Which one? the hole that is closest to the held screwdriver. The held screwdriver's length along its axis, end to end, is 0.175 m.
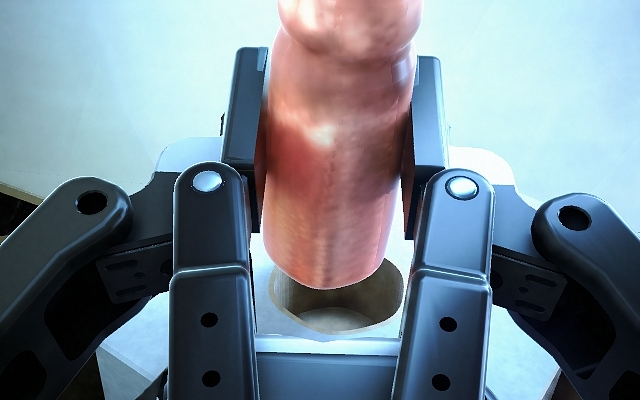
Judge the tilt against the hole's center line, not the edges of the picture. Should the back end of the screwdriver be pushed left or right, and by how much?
Left, 2°
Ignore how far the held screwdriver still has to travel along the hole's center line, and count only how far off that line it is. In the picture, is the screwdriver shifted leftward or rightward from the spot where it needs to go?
It's shifted leftward.
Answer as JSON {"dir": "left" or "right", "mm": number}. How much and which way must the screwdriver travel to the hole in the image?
{"dir": "right", "mm": 4.7}
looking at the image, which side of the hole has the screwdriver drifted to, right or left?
left
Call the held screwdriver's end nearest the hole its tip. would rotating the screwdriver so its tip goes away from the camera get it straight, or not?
no
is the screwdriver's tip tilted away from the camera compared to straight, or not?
yes
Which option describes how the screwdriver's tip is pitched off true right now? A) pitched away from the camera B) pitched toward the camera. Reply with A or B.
A
